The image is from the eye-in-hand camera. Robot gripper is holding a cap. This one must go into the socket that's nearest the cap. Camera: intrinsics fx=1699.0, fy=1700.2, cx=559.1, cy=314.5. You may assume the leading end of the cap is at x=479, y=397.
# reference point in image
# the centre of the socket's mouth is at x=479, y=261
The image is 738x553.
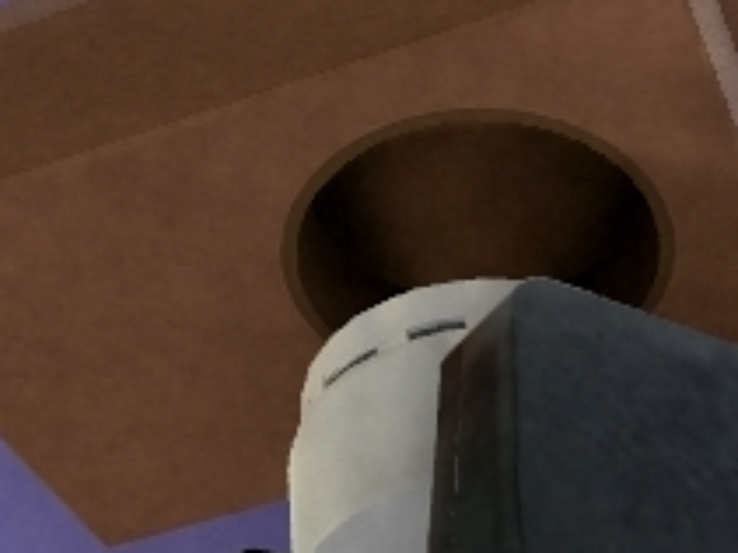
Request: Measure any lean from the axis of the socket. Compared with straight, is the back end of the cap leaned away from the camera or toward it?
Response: Away from the camera

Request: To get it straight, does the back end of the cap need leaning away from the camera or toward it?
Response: Toward the camera

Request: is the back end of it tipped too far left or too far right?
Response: right

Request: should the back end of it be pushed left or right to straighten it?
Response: left

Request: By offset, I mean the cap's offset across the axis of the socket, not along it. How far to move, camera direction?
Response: 1.6 mm away from the camera.

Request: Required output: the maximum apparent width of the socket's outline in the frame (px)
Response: 363 px

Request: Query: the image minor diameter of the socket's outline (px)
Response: 259 px

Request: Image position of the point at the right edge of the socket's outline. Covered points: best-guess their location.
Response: x=659, y=256

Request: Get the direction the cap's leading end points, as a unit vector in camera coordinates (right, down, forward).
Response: [-0.09, -0.74, 0.66]

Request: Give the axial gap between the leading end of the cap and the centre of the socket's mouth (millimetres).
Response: 13.1 mm

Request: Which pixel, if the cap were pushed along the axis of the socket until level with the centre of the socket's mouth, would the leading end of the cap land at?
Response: x=475, y=243
